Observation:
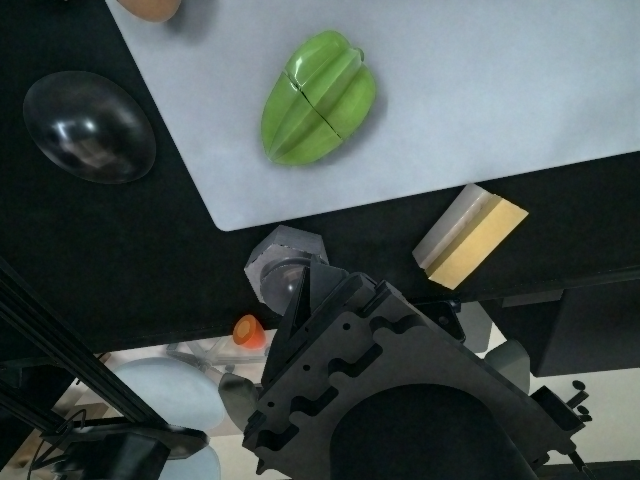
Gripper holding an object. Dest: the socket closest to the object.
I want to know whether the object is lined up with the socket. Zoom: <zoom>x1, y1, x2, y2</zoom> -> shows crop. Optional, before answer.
<zoom>220, 160, 400, 340</zoom>
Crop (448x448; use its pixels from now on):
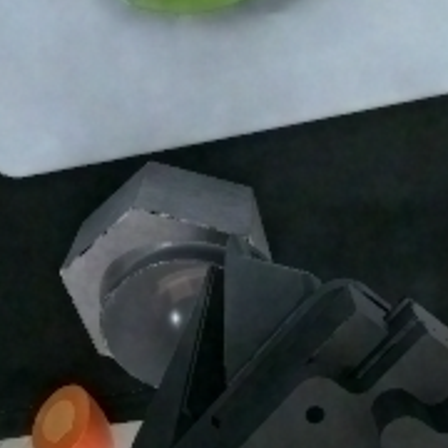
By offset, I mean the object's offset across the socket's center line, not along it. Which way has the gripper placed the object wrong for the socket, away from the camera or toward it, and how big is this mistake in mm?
Toward the camera, 19.4 mm.
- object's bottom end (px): (201, 273)
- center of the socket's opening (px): (169, 299)
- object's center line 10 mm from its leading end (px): (197, 294)
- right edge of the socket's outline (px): (239, 311)
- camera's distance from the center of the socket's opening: 21.2 cm
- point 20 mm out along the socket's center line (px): (161, 341)
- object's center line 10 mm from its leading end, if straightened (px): (198, 294)
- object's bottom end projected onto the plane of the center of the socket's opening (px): (203, 259)
